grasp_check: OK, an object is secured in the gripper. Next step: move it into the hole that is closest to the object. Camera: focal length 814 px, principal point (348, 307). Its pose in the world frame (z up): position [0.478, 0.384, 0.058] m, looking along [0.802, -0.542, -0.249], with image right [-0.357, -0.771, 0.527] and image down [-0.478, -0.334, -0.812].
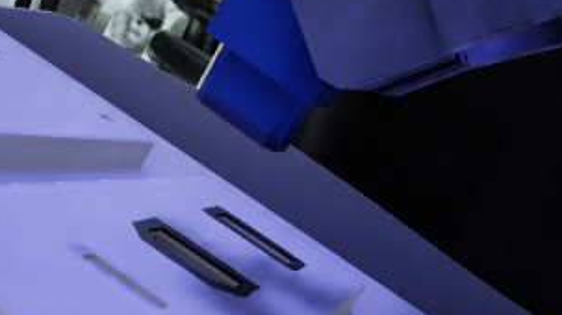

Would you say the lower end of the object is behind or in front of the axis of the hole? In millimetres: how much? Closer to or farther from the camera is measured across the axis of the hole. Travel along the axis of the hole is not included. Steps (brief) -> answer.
Lower end at (238, 124), hole at (193, 257)
Gap along the axis ≈ 24.2 mm
Pushed straight in, it lands at (171, 243)
Its miss has a component of 1.4 px away from the viewer
Scale that way ≈ 1.65 px/mm
Offset = 1.4 / 1.65 = 0.8 mm
=> behind, 0.8 mm
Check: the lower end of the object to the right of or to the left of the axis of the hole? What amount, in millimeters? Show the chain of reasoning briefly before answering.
Lower end at (238, 124), hole at (193, 257)
Gap along the axis ≈ 24.2 mm
Pushed straight in, it lands at (171, 243)
Its miss has a component of 25.9 px to the left
Scale that way ≈ 5.77 px/mm
Offset = 25.9 / 5.77 = 4.5 mm
=> left, 4.5 mm
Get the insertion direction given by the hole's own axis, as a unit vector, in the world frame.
[0.00, 0.00, -1.00]
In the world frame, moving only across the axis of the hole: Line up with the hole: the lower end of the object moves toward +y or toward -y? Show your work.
Move to the right ≈ 4.5 mm, along [-0.37, -0.93, 0.00]
Move away from the viewer ≈ -0.9 mm, along [0.93, -0.37, 0.00]
y: 4.5 × -0.93 + -0.9 × -0.37 = -3.9 mm
=> -y
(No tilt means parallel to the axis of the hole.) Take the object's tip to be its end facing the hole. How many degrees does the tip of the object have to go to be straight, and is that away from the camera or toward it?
5°, toward the camera
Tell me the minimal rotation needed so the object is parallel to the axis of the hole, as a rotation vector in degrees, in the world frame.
[1, 4, 0]
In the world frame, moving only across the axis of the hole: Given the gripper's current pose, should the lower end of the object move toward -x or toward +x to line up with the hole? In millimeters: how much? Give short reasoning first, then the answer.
Move to the right ≈ 4.5 mm, along [-0.37, -0.93, 0.00]
Move away from the viewer ≈ -0.9 mm, along [0.93, -0.37, 0.00]
x: 4.5 × -0.37 + -0.9 × 0.93 = -2.5 mm
=> -x, 2.5 mm
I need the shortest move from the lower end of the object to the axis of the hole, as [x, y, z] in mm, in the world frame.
[-2.4, -3.9, 0.0]
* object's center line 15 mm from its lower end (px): (284, 46)
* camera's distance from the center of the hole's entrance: 14.7 cm
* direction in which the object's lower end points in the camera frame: [-0.54, 0.78, 0.32]
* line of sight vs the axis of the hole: 73°
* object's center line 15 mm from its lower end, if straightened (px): (283, 45)
